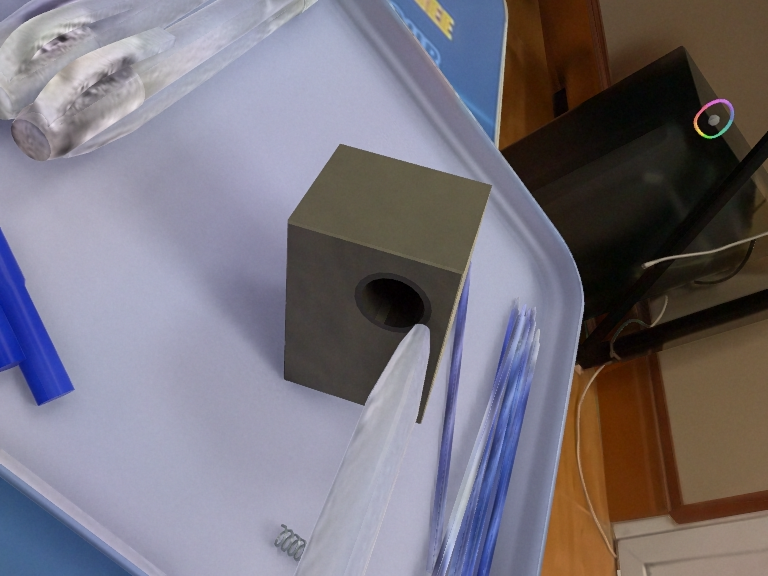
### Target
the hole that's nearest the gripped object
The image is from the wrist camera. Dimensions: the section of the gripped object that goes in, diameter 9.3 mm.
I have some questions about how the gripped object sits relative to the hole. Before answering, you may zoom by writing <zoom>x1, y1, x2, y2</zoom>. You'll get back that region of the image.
<zoom>240, 170, 540, 470</zoom>
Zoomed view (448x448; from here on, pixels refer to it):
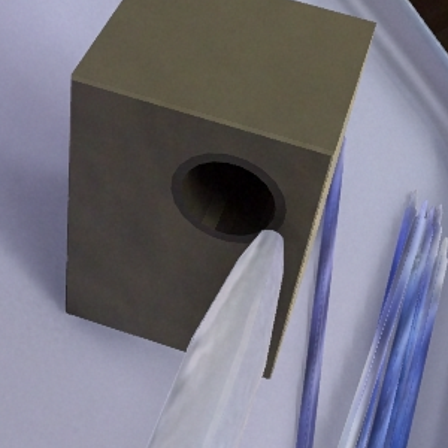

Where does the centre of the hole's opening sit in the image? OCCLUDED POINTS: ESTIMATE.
(227, 199)

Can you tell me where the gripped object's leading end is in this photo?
(271, 237)

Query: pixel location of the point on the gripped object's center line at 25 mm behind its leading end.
(208, 405)

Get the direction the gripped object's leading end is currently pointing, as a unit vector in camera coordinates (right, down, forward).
[0.32, -0.73, 0.60]

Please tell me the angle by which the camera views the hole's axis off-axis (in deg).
45.8°

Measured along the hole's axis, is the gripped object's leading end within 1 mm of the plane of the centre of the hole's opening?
yes

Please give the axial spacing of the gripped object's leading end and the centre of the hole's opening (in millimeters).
0.7 mm

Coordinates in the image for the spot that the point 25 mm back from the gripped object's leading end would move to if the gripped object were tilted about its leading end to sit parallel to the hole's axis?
(216, 391)

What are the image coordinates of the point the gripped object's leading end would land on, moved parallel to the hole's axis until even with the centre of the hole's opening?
(272, 233)

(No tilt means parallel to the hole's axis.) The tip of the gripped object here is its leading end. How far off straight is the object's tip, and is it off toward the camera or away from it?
8.0°, toward the camera

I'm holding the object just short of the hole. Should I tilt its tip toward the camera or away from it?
Away from the camera.

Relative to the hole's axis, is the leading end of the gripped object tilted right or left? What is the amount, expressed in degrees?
right, 0.3°

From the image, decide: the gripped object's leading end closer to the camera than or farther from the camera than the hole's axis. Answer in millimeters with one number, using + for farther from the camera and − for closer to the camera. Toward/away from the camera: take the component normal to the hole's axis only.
2.9

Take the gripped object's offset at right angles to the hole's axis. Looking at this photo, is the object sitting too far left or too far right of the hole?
It's sitting too far right.

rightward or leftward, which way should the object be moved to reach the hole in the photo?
leftward
